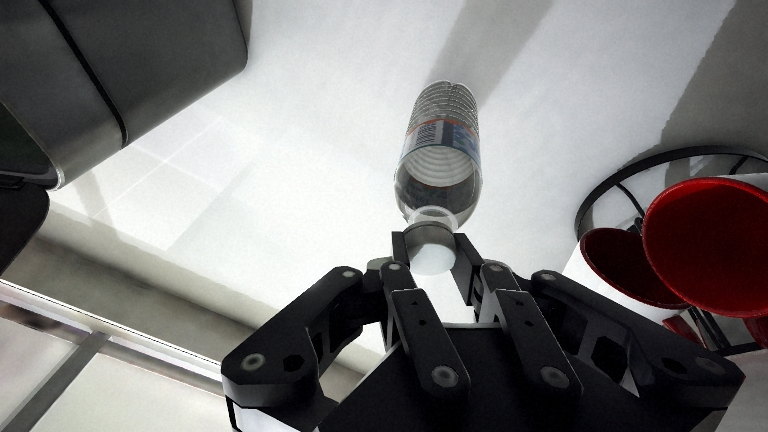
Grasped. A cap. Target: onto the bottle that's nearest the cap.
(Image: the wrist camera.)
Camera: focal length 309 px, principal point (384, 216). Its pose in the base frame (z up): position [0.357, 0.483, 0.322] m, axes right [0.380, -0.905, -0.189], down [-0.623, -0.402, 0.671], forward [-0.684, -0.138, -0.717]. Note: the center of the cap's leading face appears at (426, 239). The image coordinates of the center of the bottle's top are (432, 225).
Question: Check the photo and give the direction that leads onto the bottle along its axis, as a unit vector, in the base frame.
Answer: [0.00, 0.00, -1.00]

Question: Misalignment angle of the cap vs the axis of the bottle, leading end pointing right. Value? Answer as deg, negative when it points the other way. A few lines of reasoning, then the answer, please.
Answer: Leading end at (426, 239)
10 mm back along its center line: (428, 253)
If it were straight, that would be at (425, 253)
The difference has a component of 3.3 px right
At about 1.89 px/mm, that's 3.3 / 1.89 = 1.7 mm
Its tail end leans asin(1.7 / 10) = 10° that way, so its leading end points left
Answer: -10

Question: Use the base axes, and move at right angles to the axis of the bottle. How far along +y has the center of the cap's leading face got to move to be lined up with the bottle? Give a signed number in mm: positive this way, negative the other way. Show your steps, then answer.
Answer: Move right ≈ 2.4 mm, along [0.41, -0.91, 0.00]
Move to the far side ≈ 15.0 mm, along [-0.91, -0.41, 0.00]
y: 2.4 × -0.91 + 15.0 × -0.41 = -8.3 mm
Answer: -8.3

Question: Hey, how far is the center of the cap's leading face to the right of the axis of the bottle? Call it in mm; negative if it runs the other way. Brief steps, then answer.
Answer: Leading end at (426, 239), bottle at (432, 225)
Gap along the axis ≈ 27.1 mm
Pushed straight on, it lands at (430, 208)
Its miss has a component of 3.8 px left
Scale that way ≈ 1.59 px/mm
Offset = 3.8 / 1.59 = 2.4 mm
Answer: -2.4

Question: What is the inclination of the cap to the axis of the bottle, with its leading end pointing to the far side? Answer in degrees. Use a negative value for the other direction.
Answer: 0

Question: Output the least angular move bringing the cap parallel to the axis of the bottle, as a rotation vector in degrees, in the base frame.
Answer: [-9, -4, 0]

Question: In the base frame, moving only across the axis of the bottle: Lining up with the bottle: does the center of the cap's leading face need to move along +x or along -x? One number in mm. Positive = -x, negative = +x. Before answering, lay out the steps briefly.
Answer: Move right ≈ 2.4 mm, along [0.41, -0.91, 0.00]
Move to the far side ≈ 15.0 mm, along [-0.91, -0.41, 0.00]
x: 2.4 × 0.41 + 15.0 × -0.91 = -12.7 mm
Answer: 12.7

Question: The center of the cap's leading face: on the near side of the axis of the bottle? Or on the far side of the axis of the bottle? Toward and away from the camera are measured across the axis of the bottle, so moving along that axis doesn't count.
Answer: Near side

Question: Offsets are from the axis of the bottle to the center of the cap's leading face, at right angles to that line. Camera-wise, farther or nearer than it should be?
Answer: Nearer

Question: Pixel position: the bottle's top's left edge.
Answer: (407, 222)

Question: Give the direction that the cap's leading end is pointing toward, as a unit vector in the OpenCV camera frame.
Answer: [0.02, -0.68, 0.73]

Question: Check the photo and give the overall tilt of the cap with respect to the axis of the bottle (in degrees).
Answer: 10°
